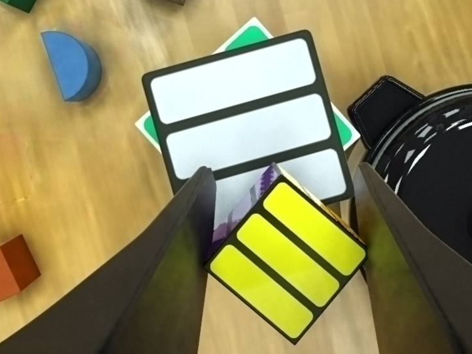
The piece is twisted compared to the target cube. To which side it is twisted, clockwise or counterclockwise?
Counterclockwise
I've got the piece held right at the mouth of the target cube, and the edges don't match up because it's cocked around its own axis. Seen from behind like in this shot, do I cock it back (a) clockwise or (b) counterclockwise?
a
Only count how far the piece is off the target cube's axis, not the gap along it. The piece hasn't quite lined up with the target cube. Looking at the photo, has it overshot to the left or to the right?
It has overshot to the right.
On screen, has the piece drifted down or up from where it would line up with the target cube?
Down
